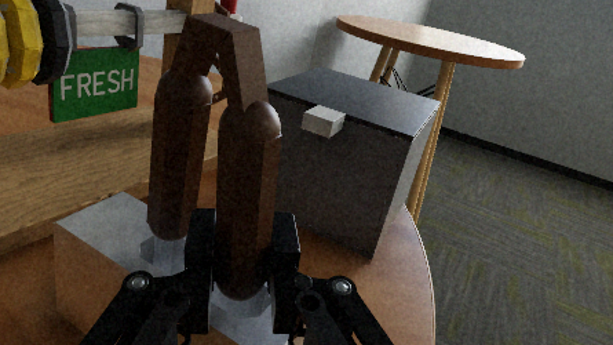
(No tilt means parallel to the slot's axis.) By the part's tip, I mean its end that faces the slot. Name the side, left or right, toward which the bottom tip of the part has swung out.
right

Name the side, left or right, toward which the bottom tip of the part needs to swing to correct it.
left

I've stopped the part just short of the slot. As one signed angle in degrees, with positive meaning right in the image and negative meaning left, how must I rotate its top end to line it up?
2°

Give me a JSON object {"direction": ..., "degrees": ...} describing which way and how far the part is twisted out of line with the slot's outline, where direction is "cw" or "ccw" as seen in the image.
{"direction": "cw", "degrees": 9}

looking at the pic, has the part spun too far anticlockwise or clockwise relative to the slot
clockwise

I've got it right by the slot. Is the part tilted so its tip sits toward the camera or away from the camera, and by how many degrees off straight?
Tip away from the camera, 5°
